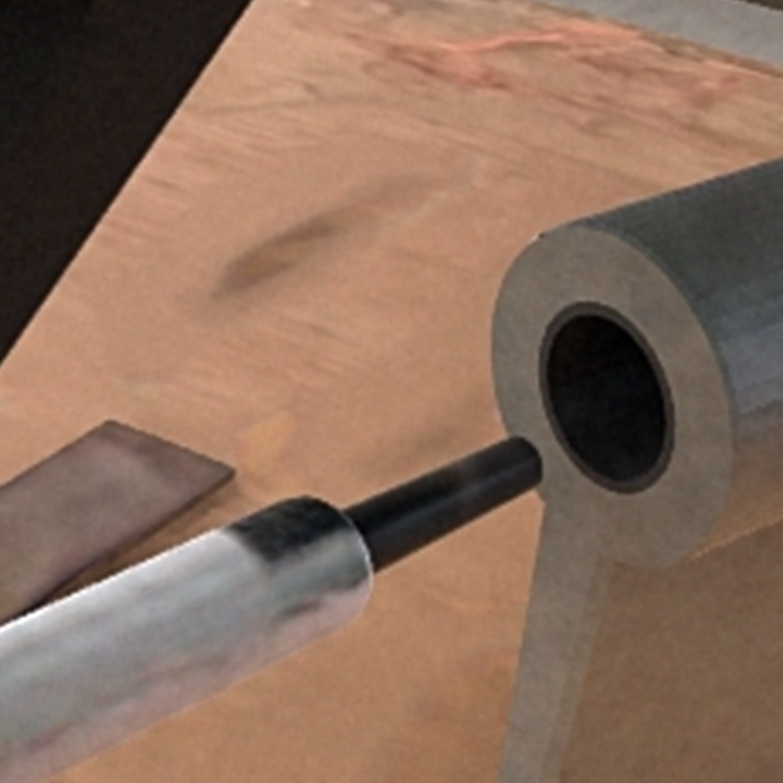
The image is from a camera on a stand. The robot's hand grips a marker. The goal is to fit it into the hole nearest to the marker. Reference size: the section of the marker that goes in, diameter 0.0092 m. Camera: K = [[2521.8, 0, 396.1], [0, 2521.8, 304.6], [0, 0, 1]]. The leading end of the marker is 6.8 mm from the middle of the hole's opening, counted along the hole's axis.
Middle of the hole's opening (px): (605, 398)
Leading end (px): (528, 459)
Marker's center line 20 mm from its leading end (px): (313, 563)
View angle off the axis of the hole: 51°
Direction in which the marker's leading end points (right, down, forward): [0.72, -0.30, 0.63]
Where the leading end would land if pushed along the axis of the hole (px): (600, 432)
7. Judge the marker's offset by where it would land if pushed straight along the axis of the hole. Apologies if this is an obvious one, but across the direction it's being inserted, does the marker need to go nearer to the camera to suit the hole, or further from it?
nearer
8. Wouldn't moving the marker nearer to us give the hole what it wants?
Yes
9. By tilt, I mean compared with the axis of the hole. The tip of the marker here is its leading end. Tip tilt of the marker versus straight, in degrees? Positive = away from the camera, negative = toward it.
+3°
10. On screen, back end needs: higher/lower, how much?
Higher, 4°
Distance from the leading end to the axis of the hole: 2.8 mm
